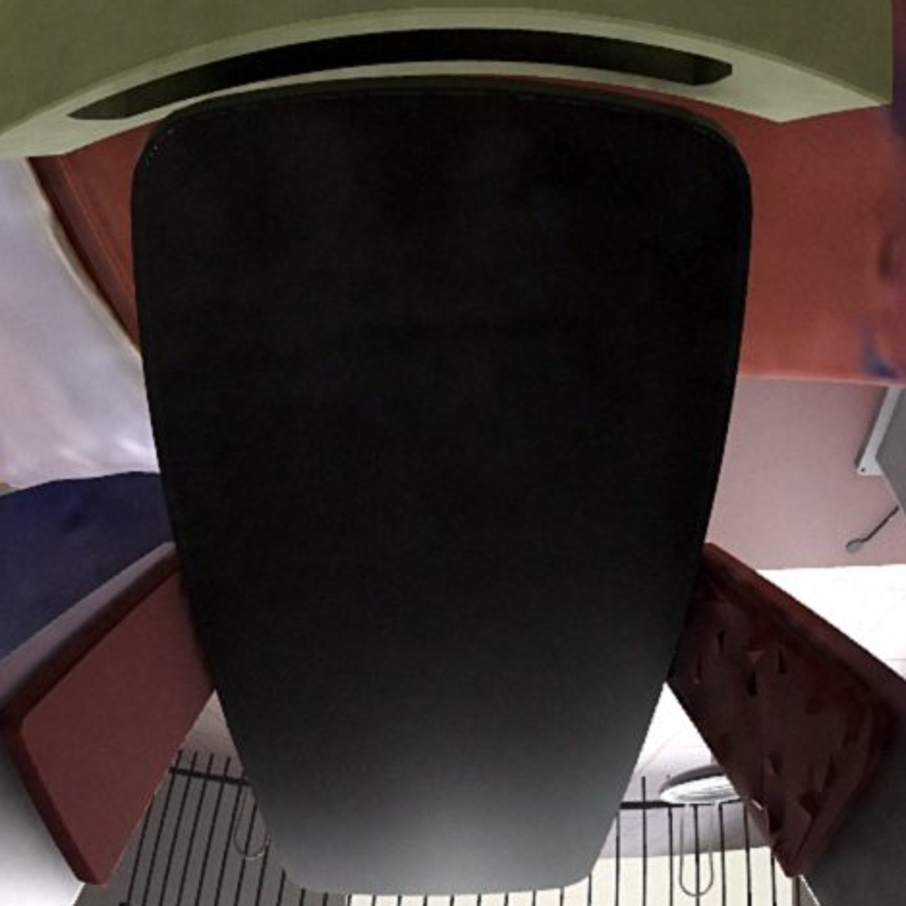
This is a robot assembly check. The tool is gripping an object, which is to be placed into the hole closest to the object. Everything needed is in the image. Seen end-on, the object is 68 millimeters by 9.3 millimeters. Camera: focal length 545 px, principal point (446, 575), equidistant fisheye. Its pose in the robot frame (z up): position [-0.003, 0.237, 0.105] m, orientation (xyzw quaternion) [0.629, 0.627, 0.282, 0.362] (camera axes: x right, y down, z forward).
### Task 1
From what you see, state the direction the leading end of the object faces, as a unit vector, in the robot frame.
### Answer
[-0.91, 0.02, -0.41]
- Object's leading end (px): (445, 81)
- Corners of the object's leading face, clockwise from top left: (157, 105), (728, 114), (699, 127), (184, 120)

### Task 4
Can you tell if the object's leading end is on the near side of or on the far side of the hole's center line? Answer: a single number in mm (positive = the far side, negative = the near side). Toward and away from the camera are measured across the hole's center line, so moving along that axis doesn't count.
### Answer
1.3
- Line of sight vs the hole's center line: 73 degrees

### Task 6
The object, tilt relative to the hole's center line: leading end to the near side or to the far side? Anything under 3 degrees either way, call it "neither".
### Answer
Far side

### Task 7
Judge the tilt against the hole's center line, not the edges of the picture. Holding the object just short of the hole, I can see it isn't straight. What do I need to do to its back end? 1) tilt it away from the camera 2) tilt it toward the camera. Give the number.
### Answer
1

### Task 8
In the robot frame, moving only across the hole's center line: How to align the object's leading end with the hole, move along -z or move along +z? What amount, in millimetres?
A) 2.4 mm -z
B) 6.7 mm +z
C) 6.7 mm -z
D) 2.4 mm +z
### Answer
D
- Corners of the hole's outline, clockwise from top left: (55, 118), (746, 67), (703, 88), (119, 121)
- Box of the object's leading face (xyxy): [157, 105, 728, 127]

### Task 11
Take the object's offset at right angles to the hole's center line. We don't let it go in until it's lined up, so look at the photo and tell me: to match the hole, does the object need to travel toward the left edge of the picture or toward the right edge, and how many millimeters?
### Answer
Toward the left edge, 7.6 mm

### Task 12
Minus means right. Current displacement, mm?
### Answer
-7.6 mm

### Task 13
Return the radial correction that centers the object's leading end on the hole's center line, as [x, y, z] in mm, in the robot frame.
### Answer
[-0.9, -7.3, 2.4]

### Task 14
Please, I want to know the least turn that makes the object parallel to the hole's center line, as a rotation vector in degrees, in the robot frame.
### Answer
[0, 8, -1]

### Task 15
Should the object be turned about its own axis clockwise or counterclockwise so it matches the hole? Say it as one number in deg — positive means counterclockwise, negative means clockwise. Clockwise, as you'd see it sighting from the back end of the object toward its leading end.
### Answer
8
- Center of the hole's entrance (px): (370, 50)
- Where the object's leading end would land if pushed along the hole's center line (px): (446, 52)
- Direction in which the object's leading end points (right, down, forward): [0.01, -0.86, -0.51]
